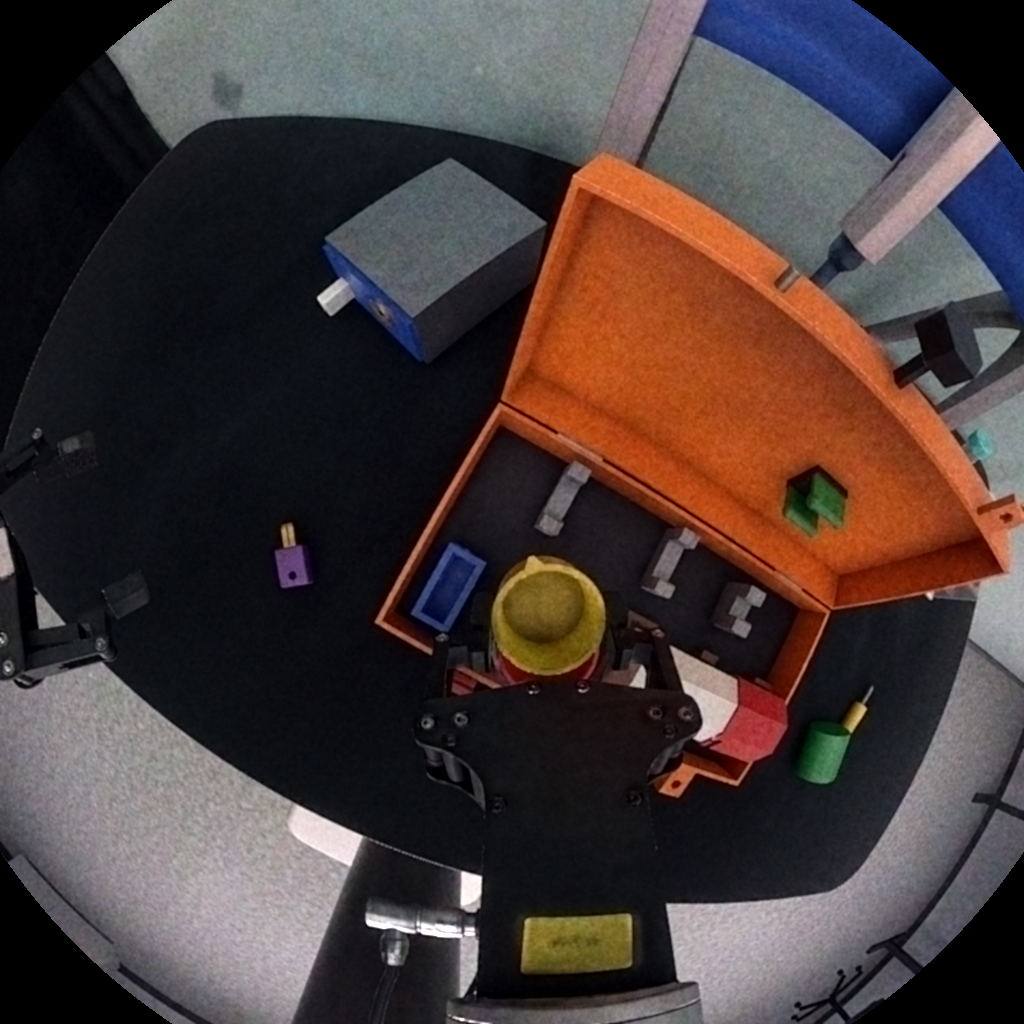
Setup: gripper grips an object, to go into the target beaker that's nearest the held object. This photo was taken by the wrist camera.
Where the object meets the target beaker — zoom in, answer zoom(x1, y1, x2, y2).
zoom(390, 470, 680, 760)
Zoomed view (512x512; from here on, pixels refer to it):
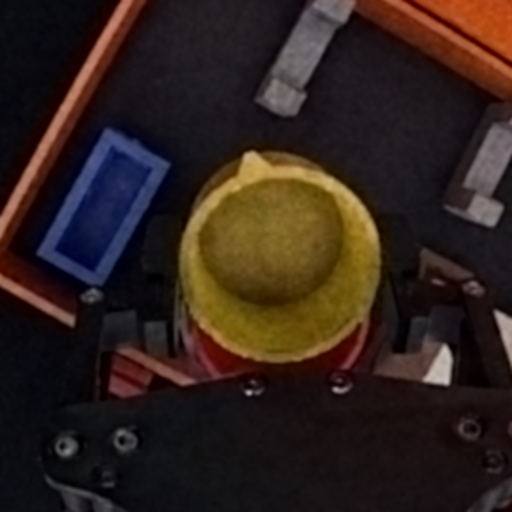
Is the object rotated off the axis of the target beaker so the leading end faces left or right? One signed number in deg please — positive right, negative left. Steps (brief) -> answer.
Leading end at [270, 234]
30 mm back along its center line: [277, 255]
If it were straight, that would be at [286, 251]
The difference has a component of 8.9 px left
At about 3.93 px/mm, that's 8.9 / 3.93 = 2.3 mm
Its back end leans asin(2.3 / 30) = 4° that way, so its leading end points right
Answer: 4
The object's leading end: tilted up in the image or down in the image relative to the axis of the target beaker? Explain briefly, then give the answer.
Leading end at [270, 234]
30 mm back along its center line: [277, 255]
If it were straight, that would be at [286, 251]
The difference has a component of 3.6 px down in the image
At about 3.88 px/mm, that's 3.6 / 3.88 = 0.9 mm
Its back end leans asin(0.9 / 30) = 2° that way, so its leading end points up in the image
Answer: up
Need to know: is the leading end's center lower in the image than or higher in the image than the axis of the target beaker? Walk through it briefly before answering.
Leading end at [270, 234], target beaker at [281, 319]
Gap along the axis ≈ 8.9 mm
Pushed straight in, it lands at [266, 229]
Its miss has a component of 89.9 px up in the image
Scale that way ≈ 3.17 px/mm
Offset = 89.9 / 3.17 = 28.4 mm
Answer: higher
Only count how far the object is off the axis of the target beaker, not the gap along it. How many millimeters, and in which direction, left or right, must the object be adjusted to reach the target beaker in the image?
4.7 mm, right
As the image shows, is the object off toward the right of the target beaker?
No
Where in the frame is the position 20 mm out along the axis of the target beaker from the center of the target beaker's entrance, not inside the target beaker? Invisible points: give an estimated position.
[291, 337]
